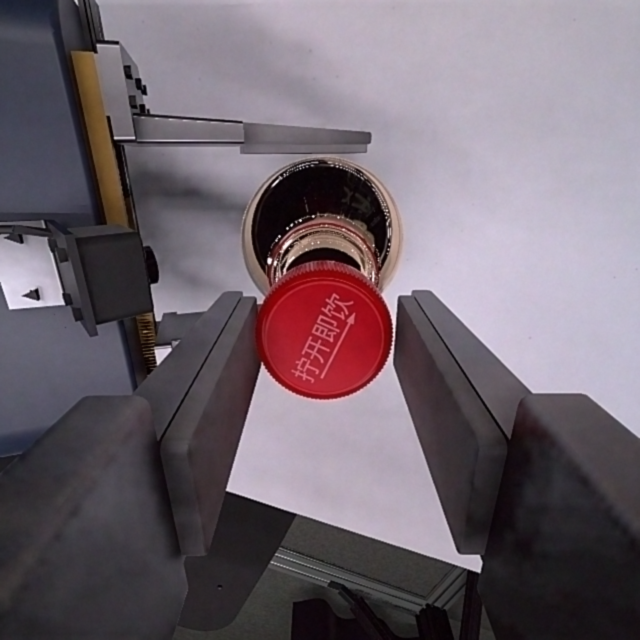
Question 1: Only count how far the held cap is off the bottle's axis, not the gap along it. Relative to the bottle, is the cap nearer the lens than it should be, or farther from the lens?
Farther

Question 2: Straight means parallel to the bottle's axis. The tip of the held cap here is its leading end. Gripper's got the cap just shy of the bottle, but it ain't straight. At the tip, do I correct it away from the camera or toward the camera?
Toward
